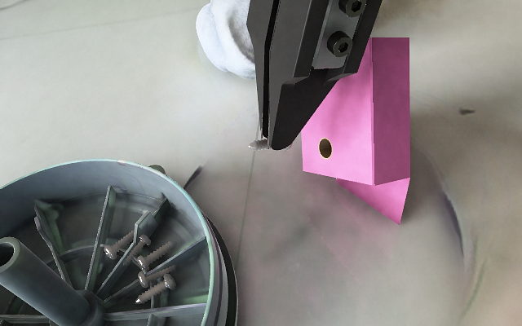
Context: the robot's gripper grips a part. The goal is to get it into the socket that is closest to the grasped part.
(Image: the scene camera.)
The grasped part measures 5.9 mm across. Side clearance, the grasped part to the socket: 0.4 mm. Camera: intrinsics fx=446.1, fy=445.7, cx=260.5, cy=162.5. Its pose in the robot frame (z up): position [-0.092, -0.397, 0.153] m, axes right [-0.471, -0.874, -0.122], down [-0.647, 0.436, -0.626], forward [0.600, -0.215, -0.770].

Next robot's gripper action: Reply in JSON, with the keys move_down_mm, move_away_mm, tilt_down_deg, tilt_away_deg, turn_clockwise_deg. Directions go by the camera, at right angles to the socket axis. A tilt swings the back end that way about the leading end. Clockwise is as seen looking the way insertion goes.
{"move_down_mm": 4.3, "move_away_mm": 1.3, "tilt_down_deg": 0, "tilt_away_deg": -1, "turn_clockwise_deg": 0}

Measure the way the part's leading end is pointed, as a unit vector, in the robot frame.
[-0.01, -0.92, -0.40]

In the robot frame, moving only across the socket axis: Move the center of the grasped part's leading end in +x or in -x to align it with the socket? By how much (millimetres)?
2.1 mm -x

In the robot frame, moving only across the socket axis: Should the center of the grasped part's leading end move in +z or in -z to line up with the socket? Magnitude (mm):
3.7 mm -z

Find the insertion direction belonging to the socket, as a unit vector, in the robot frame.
[0.00, -0.91, -0.41]
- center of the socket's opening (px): (325, 148)
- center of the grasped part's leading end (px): (288, 140)
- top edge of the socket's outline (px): (323, 138)
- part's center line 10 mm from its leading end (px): (262, 144)
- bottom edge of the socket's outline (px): (326, 158)
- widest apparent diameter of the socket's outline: 19 px
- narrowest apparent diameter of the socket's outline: 12 px
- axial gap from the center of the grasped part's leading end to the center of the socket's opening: 15.7 mm
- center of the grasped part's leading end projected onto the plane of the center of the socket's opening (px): (325, 135)
